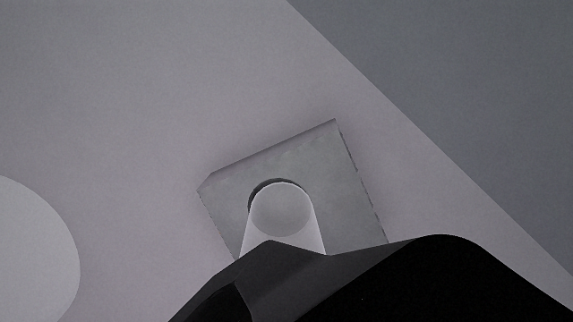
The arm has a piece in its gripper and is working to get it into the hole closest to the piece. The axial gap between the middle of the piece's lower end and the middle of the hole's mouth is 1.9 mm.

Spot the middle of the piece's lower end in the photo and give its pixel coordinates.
(281, 211)

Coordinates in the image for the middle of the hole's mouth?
(279, 208)

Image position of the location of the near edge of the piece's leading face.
(287, 181)

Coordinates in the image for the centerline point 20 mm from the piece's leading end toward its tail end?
(282, 235)

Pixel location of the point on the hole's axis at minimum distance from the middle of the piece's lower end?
(278, 210)

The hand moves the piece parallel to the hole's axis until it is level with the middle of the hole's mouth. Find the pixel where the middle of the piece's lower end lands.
(282, 208)

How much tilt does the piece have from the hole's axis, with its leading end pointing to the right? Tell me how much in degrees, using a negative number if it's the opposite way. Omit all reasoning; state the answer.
-4

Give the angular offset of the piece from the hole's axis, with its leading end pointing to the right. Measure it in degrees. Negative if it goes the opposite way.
-4

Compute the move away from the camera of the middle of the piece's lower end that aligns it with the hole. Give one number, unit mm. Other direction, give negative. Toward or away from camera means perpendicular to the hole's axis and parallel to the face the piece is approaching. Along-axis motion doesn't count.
0.0

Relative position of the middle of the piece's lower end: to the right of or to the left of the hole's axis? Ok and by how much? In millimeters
right, 1.1 mm

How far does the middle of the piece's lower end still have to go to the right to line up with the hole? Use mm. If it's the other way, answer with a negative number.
-1.1

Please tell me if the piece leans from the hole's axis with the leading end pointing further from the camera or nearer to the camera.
further

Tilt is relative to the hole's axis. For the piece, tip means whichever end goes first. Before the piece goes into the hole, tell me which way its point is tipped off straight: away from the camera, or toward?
Away
